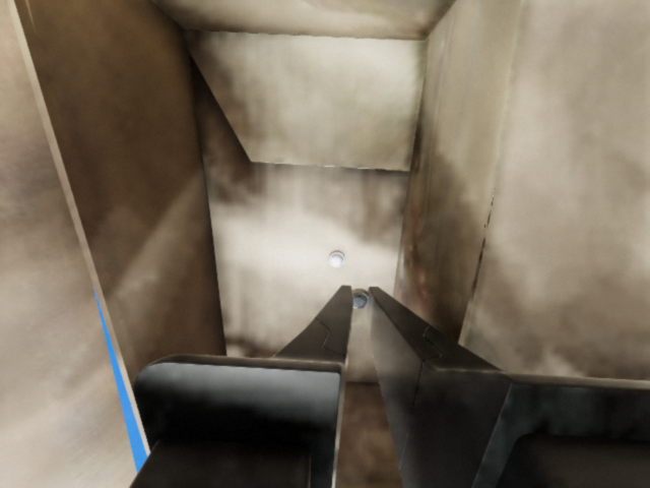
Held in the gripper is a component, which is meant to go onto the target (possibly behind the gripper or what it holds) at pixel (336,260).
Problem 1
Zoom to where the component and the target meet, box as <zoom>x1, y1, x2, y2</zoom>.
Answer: <zoom>300, 210, 410, 320</zoom>
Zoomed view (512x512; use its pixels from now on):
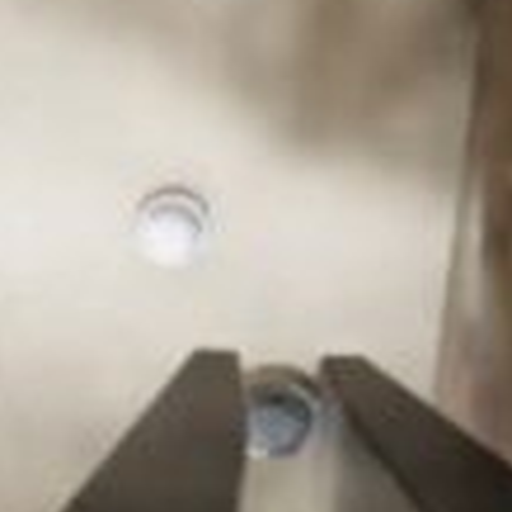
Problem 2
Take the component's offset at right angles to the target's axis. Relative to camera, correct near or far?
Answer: Near
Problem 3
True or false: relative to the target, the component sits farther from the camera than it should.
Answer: True
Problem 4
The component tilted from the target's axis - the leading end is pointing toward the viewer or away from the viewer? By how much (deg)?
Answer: Unclear from this view: probably between 30 degrees toward and 6 degrees away. I'd look again from closer, or from another side.
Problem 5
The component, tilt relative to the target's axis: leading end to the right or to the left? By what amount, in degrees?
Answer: Can't tell exactly from this view: somewhere between 25 degrees left and 9 degrees right. I'd look again from closer, or from another side.
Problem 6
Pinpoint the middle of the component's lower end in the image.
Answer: (272, 400)
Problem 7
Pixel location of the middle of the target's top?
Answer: (172, 232)
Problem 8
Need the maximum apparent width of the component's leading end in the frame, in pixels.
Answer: 96 px
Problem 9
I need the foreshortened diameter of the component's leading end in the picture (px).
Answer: 79 px
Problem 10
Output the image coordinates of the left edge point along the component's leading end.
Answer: (225, 406)
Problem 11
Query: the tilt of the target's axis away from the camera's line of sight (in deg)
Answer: 23 degrees
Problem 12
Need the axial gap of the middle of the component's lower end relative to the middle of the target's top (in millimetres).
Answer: 28.4 mm
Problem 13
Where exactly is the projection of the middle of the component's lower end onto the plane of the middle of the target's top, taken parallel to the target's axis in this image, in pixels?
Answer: (245, 270)
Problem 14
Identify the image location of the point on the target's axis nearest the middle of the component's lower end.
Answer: (181, 354)
